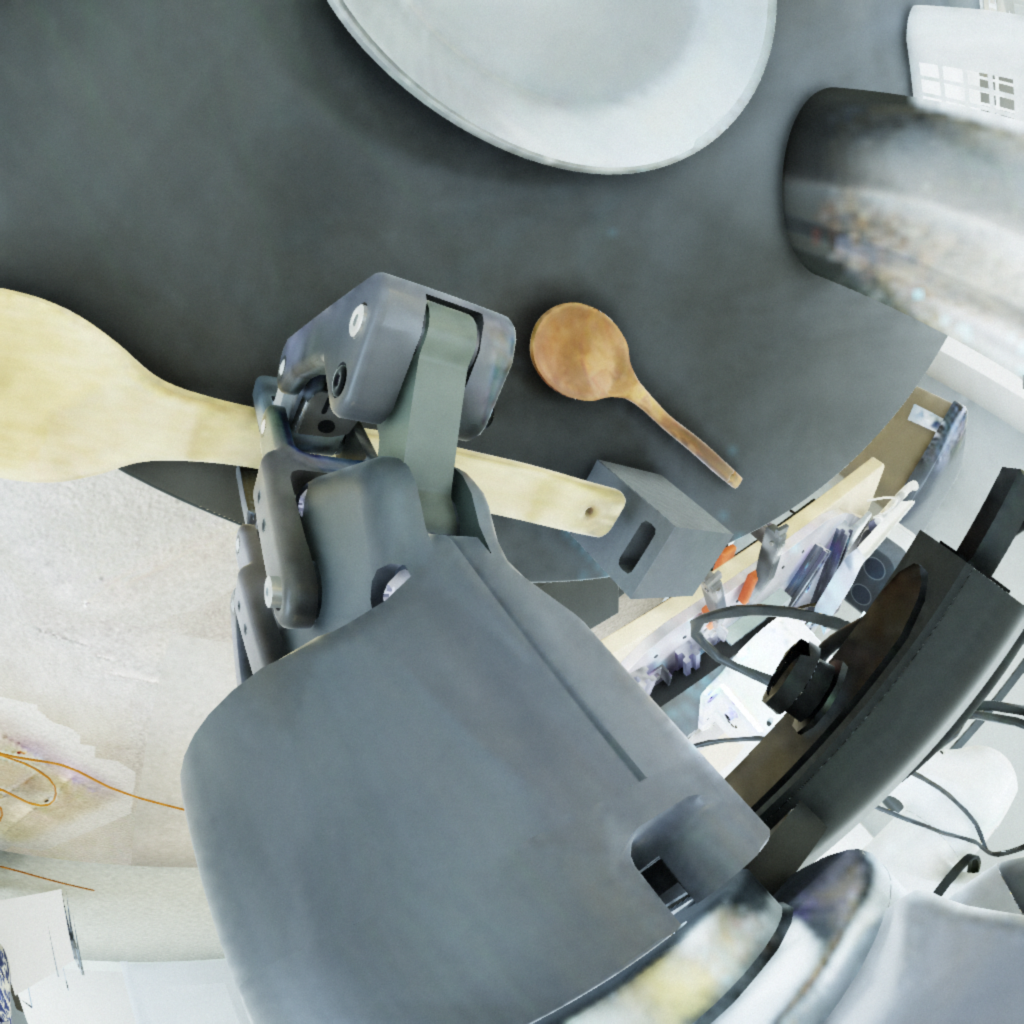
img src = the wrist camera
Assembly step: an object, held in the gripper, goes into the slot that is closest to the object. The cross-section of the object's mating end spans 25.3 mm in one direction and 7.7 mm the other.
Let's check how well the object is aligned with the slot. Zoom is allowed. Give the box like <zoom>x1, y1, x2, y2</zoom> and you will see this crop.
<zoom>500, 400, 730, 630</zoom>
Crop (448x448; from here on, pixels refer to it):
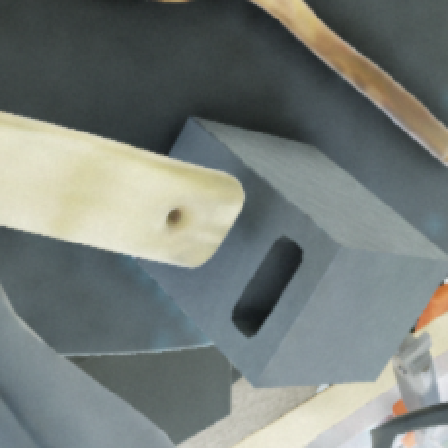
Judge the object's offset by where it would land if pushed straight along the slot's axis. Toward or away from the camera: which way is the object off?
Away from the camera
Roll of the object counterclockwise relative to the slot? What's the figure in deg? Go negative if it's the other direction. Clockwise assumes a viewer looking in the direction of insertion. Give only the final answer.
-0.9
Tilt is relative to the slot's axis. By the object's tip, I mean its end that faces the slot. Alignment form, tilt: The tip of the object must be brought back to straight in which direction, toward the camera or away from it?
The tip must be brought back 3.9° away from the camera.
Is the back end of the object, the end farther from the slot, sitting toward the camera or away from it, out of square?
Away from it
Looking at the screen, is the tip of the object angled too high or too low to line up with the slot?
Too low
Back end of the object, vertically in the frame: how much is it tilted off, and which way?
3.5°, up
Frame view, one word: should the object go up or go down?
down
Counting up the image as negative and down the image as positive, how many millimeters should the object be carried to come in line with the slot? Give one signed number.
+14.1 mm
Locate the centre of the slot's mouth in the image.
(266, 287)
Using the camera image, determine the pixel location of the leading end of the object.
(224, 224)
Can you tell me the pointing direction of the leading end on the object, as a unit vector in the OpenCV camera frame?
[0.82, 0.15, 0.55]
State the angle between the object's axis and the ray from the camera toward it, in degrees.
45.2
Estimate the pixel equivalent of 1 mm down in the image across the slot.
4.0
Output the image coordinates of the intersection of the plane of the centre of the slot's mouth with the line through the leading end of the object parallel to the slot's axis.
(263, 230)
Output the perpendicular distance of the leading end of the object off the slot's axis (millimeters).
14.4
